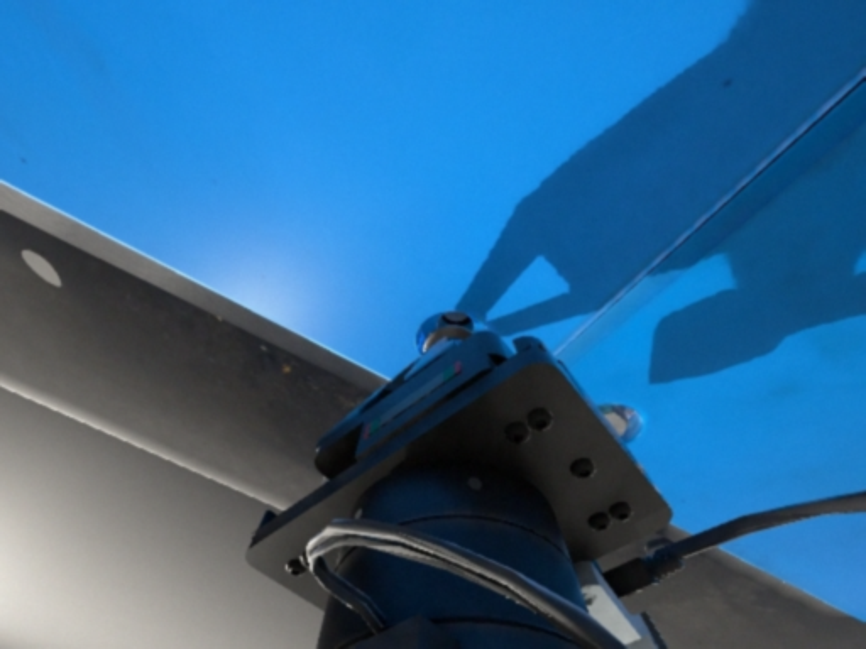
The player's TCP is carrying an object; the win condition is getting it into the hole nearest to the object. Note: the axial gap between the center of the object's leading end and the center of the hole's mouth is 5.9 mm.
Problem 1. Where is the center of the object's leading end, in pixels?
(452, 349)
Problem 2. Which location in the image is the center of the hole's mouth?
(453, 343)
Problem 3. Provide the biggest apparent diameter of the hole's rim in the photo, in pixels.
75 px
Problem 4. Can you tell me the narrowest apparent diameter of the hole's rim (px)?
59 px
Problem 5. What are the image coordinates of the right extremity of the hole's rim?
(490, 348)
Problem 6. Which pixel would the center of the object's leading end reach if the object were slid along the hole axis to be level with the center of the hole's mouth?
(453, 342)
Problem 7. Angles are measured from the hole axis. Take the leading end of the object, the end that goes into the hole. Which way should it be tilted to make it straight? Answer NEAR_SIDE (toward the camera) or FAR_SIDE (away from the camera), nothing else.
NEAR_SIDE
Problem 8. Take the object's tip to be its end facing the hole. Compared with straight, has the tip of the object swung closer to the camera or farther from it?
farther
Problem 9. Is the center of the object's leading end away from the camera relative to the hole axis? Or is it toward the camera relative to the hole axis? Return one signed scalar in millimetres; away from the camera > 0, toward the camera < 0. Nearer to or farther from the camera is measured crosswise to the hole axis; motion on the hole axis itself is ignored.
-0.4
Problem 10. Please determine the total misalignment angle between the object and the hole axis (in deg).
6°
